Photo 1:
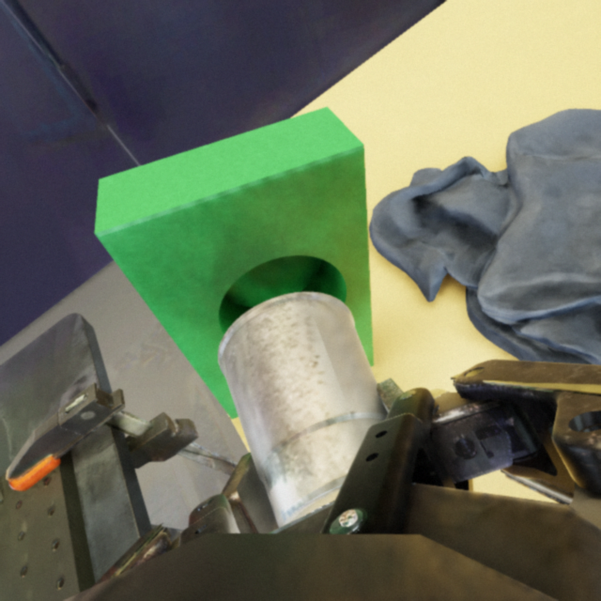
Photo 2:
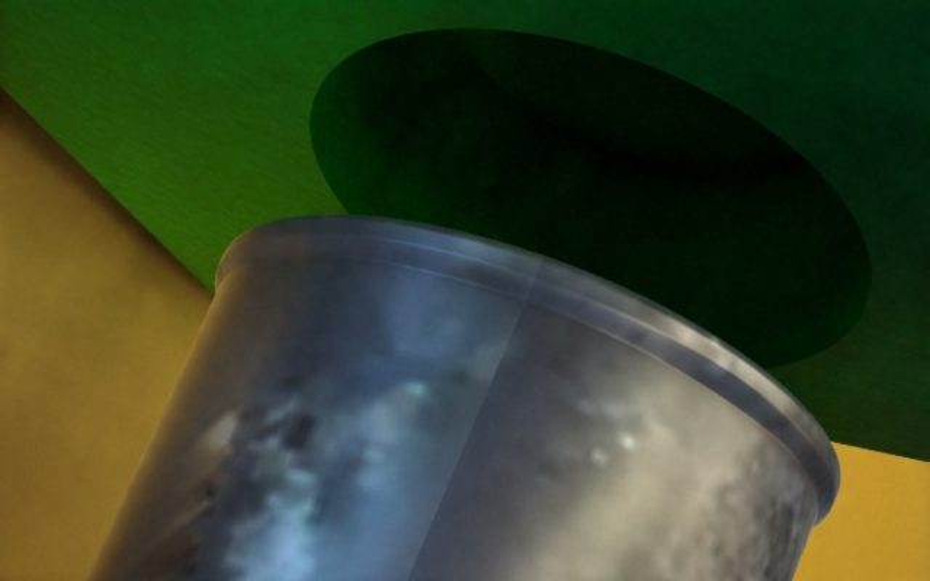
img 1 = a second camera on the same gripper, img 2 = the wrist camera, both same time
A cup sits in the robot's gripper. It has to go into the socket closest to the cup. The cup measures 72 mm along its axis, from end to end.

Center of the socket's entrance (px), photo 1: (285, 309)
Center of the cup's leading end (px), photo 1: (288, 344)
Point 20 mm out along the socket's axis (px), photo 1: (296, 339)
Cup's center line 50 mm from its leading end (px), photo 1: (326, 445)
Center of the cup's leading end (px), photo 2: (511, 390)
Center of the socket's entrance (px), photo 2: (568, 232)
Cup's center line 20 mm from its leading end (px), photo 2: (440, 569)
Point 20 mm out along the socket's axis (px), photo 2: (508, 374)
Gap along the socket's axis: 24 mm
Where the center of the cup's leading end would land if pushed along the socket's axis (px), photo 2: (584, 212)
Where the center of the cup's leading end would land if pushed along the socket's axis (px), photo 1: (275, 308)
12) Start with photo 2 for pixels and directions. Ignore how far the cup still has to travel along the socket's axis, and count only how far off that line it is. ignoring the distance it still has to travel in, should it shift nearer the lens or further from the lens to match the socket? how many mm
further from the lens, 6 mm
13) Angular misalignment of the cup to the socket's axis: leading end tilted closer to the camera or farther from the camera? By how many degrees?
0°
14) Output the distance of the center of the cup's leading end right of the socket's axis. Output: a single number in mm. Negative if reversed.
1
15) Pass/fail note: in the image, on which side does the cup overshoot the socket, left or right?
Right
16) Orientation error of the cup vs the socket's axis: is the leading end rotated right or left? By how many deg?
Left, 1°
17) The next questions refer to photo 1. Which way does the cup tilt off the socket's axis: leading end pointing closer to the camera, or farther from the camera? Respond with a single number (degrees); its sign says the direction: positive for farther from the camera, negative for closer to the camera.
1
